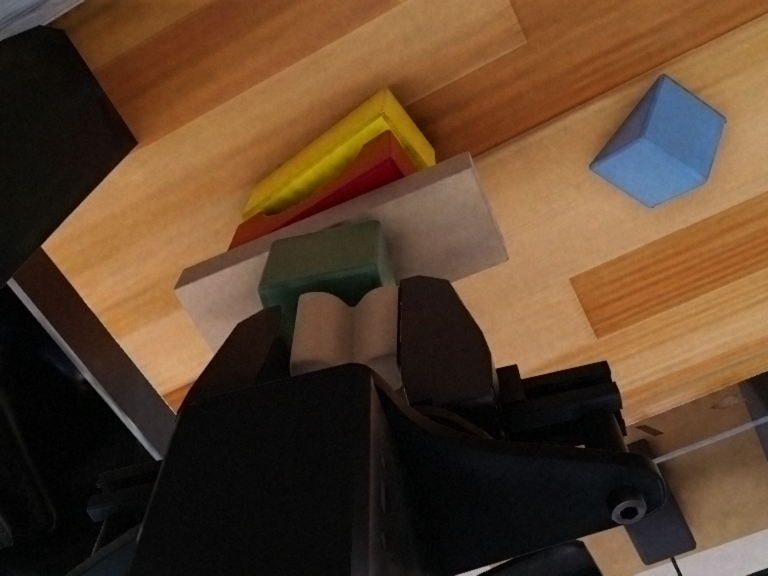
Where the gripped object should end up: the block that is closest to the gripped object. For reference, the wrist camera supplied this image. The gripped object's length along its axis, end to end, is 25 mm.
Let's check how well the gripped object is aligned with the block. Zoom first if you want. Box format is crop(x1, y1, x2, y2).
crop(250, 160, 560, 470)
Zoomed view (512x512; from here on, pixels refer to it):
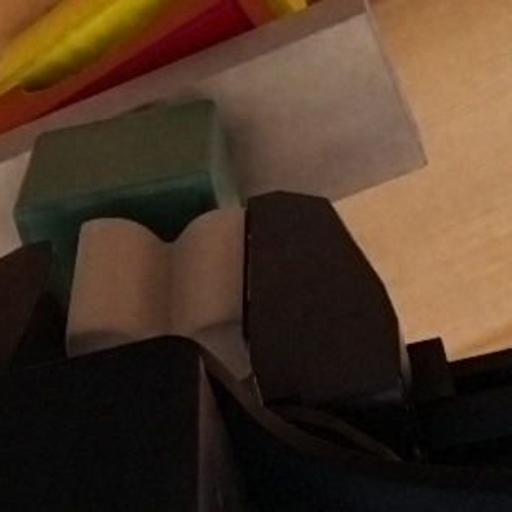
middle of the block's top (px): (131, 279)
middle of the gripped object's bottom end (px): (174, 281)
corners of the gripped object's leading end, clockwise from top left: (78, 214), (256, 203), (265, 344), (99, 354)
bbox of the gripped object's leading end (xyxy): [78, 203, 265, 354]
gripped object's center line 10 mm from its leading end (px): (173, 325)
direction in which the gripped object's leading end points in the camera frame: [-0.01, -0.55, 0.84]
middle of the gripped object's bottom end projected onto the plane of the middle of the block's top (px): (176, 264)
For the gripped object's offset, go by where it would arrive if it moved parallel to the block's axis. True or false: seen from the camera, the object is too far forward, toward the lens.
True
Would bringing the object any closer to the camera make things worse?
Yes
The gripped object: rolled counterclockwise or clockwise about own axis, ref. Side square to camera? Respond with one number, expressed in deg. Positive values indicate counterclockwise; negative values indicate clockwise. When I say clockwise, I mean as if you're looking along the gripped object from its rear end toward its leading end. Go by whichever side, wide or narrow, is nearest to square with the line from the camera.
6
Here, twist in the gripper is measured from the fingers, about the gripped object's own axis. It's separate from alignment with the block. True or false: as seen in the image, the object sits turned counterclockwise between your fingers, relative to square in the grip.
False
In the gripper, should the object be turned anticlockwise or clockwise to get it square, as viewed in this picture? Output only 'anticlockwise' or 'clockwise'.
anticlockwise
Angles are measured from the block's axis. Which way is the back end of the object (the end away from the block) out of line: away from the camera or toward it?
Away from the camera
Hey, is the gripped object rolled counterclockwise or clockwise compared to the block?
clockwise
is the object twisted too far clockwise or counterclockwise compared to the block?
clockwise
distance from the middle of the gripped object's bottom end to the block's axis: 7 mm
